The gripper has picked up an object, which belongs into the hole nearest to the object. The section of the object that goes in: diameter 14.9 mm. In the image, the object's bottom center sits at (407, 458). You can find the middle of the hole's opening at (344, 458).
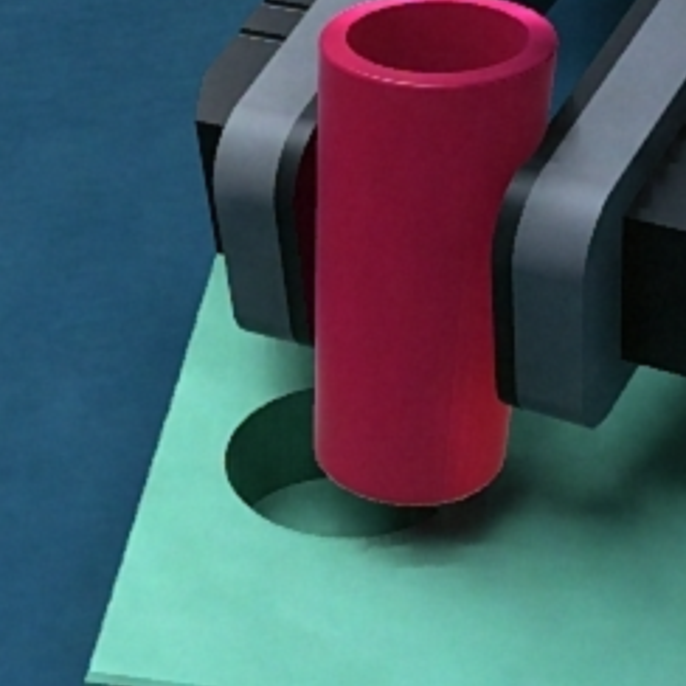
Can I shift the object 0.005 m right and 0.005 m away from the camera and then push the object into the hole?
No. That move goes the wrong way. Tilt the object's rear end 6° towards the camera, pivoting on its bottom. Move the object 0.005 m left and 0.005 m away from the camera. Then push it straight in.
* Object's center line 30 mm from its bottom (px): (431, 109)
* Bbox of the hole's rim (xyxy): [224, 385, 466, 538]
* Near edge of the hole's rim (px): (340, 538)
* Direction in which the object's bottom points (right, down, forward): [0.10, 0.81, 0.57]
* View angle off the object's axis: 56°
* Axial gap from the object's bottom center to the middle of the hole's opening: 0.004 m
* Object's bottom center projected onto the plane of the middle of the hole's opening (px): (405, 500)
